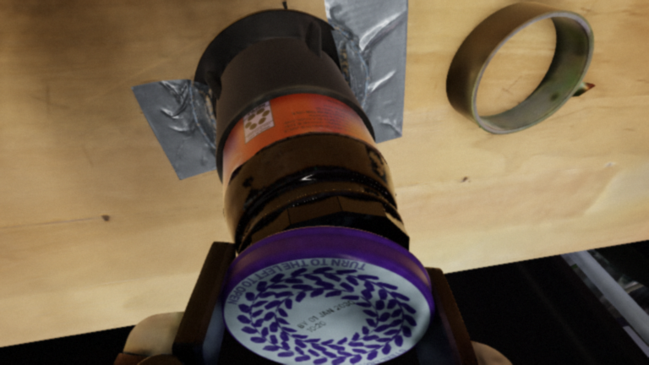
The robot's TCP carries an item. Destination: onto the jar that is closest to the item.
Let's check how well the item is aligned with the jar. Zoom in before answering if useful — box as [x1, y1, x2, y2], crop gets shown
[180, 35, 510, 365]
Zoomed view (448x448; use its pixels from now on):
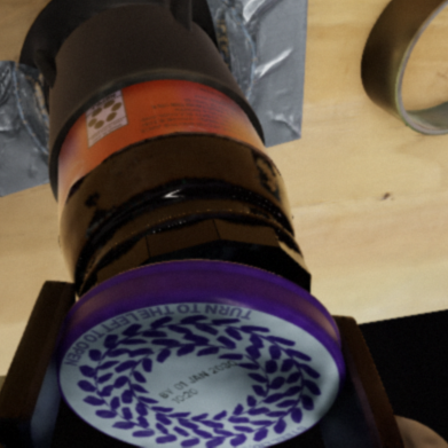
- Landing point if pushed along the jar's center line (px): [191, 325]
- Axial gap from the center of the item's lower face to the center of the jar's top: 9 mm
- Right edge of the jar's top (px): [313, 293]
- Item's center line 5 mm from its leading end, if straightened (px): [203, 374]
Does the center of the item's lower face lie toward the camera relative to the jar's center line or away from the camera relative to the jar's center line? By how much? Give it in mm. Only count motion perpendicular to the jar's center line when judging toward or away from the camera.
Toward, 1 mm
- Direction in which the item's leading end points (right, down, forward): [0.02, -0.61, 0.79]
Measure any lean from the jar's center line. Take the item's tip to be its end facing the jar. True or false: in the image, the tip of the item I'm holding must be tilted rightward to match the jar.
False
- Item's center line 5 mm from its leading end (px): [198, 374]
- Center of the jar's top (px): [202, 323]
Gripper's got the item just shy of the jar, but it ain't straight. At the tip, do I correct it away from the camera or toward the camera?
Toward
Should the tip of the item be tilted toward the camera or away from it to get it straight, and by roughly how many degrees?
Toward the camera, 5°
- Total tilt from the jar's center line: 14°
